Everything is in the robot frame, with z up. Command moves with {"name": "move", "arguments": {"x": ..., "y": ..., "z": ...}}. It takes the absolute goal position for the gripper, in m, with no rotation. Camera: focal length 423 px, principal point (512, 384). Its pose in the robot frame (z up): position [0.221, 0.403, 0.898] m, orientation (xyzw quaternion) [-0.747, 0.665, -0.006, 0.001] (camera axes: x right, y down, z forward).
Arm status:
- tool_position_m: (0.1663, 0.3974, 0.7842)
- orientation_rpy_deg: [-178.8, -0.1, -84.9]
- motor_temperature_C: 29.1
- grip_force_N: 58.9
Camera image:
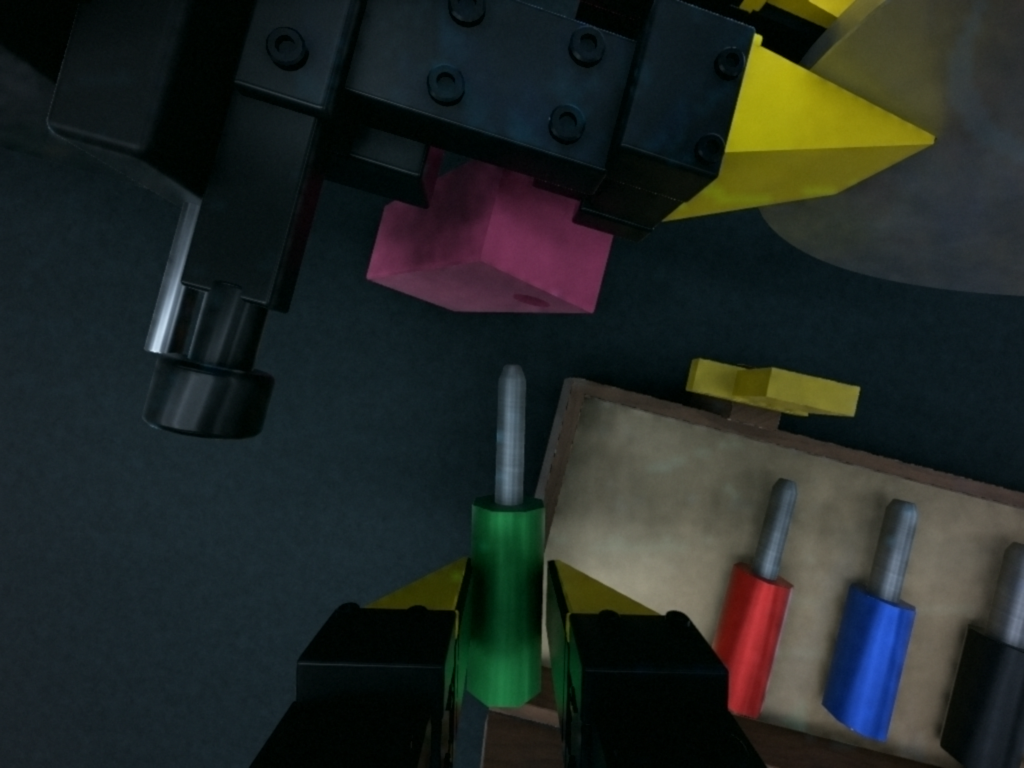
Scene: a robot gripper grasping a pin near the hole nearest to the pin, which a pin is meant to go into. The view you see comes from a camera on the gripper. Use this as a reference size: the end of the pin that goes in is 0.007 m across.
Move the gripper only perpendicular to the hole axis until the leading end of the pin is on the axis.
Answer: {"name": "move", "arguments": {"x": 0.1662, "y": 0.3970, "z": 0.7816}}
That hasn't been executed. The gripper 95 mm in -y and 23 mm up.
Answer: {"name": "move", "arguments": {"x": 0.1663, "y": 0.3024, "z": 0.8072}}
